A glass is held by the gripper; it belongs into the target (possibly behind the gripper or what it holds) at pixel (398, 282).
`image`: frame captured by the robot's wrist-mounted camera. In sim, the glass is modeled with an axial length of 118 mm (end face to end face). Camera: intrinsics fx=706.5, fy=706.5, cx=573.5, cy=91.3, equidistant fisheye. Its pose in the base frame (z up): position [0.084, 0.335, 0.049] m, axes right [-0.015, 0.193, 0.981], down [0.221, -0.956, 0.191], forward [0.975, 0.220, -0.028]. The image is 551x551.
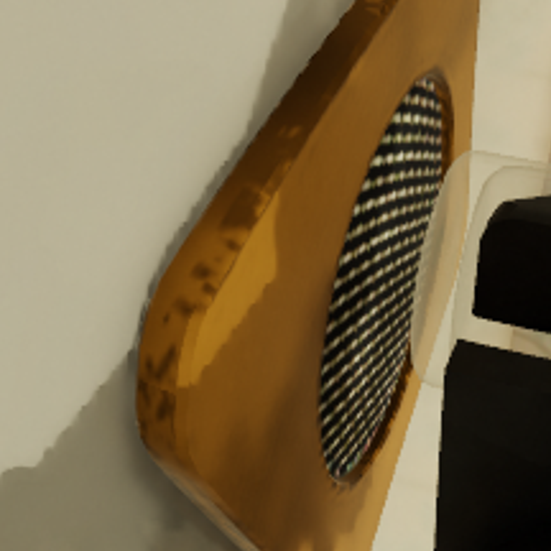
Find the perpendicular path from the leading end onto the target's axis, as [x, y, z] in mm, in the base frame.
[-19.8, -4.9, 0.0]
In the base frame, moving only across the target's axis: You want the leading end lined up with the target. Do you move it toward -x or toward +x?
-x
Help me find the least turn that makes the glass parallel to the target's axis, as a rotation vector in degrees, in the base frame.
[1, 1, 0]
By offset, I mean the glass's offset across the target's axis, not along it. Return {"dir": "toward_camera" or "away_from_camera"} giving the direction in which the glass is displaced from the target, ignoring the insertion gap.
{"dir": "away_from_camera"}
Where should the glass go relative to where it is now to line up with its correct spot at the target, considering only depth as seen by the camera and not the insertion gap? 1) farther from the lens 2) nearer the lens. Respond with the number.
2
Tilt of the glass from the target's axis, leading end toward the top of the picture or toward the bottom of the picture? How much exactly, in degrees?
1° down
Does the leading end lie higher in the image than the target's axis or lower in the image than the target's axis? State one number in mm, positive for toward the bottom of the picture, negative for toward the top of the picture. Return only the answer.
-6
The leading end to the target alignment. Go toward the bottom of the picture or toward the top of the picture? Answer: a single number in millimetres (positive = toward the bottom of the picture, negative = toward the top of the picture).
6
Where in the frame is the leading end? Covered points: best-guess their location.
[440, 265]
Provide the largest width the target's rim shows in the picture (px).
415
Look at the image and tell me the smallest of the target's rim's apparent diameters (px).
97
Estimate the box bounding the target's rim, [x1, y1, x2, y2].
[321, 75, 453, 481]
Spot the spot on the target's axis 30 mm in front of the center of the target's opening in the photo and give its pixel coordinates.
[525, 311]
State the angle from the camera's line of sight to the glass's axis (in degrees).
80
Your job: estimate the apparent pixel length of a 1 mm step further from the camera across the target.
0.9
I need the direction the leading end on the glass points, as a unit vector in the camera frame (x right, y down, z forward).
[-0.98, -0.17, 0.04]
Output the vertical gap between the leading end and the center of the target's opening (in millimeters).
5
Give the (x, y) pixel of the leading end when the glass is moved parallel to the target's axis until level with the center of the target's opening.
[420, 260]
